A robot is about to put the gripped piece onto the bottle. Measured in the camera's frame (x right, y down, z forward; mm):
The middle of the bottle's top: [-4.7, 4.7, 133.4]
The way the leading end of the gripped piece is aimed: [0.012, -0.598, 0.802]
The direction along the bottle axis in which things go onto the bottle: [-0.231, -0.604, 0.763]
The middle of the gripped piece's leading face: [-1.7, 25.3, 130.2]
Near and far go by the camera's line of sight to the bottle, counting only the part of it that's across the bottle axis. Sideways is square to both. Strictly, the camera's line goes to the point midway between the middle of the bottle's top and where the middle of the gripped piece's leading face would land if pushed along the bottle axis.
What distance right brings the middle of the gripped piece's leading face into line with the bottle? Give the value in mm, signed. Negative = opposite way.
3.3

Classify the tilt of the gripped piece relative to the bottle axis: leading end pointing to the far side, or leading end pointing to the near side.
far side

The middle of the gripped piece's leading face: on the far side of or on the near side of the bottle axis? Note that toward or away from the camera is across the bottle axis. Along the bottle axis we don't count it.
far side

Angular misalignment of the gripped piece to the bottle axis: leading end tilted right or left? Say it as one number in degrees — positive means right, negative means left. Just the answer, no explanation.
13.4
